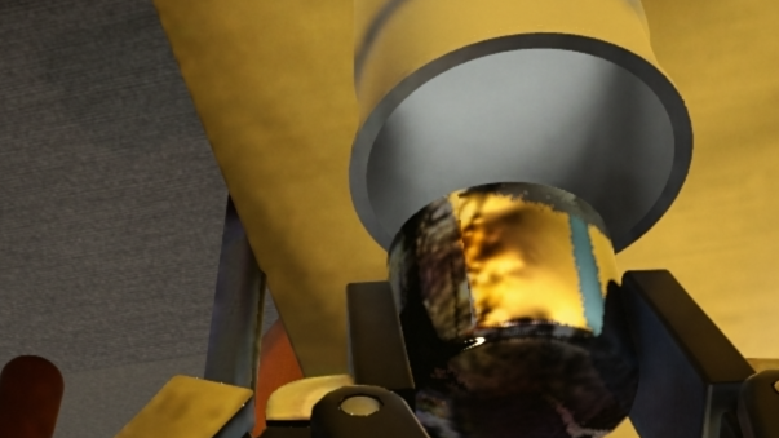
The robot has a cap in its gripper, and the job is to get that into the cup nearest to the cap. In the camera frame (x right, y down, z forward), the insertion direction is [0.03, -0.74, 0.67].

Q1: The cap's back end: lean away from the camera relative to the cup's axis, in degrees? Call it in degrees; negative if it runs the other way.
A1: 1
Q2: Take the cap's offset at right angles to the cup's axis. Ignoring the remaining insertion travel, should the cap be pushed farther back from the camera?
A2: No.
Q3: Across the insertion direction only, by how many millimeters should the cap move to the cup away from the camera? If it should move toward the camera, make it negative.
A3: -7.6 mm
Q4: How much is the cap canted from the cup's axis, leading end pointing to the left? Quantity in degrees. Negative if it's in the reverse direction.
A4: -1
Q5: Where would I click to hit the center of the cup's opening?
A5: (516, 170)
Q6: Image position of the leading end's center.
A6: (496, 257)
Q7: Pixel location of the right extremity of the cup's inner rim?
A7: (673, 142)
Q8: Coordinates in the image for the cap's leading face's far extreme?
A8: (508, 323)
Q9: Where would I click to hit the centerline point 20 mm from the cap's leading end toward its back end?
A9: (508, 351)
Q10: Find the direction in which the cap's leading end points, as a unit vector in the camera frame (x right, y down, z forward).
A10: [0.04, -0.76, 0.65]
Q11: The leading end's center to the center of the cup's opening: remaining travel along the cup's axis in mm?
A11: 12.4 mm
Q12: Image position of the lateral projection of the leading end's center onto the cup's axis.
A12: (525, 220)
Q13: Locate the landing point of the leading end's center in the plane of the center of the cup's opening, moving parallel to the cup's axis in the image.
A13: (489, 206)
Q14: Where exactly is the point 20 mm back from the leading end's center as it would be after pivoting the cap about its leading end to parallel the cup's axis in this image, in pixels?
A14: (509, 348)
